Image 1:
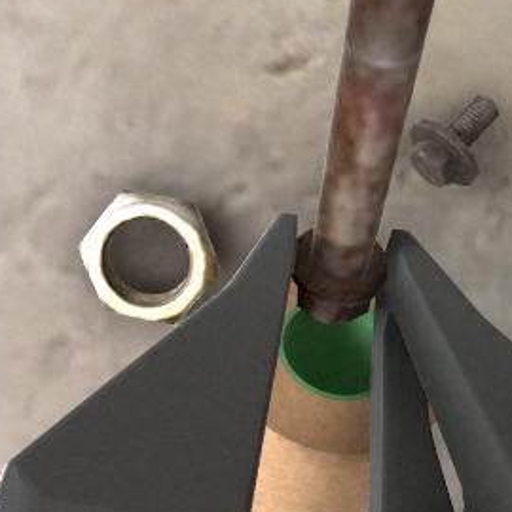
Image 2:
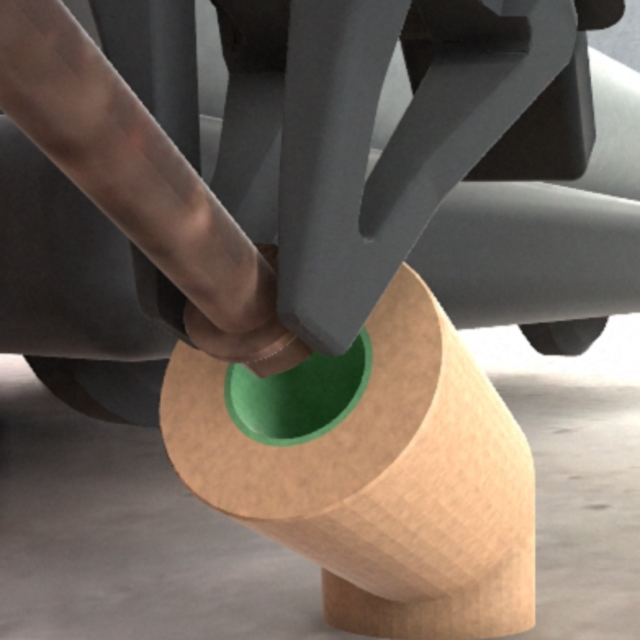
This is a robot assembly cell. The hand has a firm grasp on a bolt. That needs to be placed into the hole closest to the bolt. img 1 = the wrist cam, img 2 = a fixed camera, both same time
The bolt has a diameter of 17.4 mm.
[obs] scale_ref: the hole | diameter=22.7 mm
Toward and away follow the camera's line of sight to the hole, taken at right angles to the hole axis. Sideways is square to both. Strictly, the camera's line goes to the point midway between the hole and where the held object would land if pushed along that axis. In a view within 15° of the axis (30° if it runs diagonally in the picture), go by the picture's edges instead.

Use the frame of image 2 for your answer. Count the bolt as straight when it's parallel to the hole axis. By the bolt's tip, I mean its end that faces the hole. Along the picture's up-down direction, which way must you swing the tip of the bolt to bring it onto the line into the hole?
Upward
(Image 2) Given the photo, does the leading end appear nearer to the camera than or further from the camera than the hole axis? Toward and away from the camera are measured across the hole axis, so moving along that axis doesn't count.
nearer
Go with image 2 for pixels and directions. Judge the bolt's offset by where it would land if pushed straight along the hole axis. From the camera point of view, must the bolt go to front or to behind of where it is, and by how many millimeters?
To behind, 3.9 mm
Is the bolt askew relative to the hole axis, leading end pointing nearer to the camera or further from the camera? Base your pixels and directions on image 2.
further
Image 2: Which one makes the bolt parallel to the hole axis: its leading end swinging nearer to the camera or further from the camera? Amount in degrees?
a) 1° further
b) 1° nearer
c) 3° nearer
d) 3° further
c
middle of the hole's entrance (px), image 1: x=339, y=345
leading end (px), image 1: x=332, y=296
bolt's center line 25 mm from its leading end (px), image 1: x=352, y=197
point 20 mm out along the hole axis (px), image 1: x=362, y=282
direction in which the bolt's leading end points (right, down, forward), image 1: [-0.10, 0.63, 0.77]
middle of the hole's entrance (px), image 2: x=297, y=370
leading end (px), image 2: x=277, y=334
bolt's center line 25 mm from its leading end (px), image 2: x=188, y=233
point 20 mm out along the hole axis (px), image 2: x=229, y=308
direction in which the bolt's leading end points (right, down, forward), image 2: [0.17, 0.41, 0.90]
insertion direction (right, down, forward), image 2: [0.24, 0.40, 0.88]
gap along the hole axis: 14.1 mm
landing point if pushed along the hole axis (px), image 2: x=320, y=376
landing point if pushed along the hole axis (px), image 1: x=318, y=339
